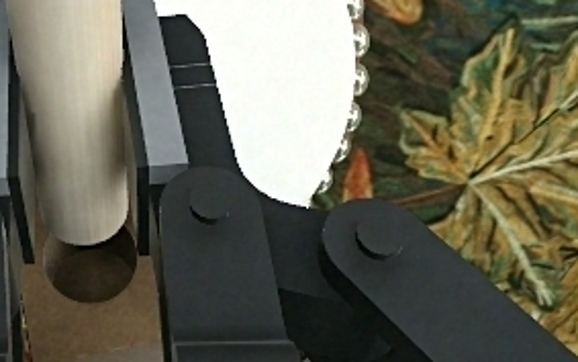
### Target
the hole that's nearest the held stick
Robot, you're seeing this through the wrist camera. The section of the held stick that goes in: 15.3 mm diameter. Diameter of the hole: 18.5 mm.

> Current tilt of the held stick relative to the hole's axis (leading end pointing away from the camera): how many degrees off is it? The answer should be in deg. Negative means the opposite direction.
-14.5
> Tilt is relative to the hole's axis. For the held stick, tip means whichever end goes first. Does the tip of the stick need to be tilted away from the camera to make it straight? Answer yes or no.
yes
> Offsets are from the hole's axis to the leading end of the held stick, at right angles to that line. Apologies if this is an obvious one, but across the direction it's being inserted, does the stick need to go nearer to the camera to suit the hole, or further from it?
further
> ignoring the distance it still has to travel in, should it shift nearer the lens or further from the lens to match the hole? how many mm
further from the lens, 1 mm
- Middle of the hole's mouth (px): [89, 256]
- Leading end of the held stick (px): [84, 212]
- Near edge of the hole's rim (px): [96, 303]
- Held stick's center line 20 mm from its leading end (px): [76, 135]
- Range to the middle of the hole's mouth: 17.6 cm
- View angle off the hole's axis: 19.3°
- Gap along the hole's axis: 2.5 cm
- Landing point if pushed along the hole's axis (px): [91, 260]
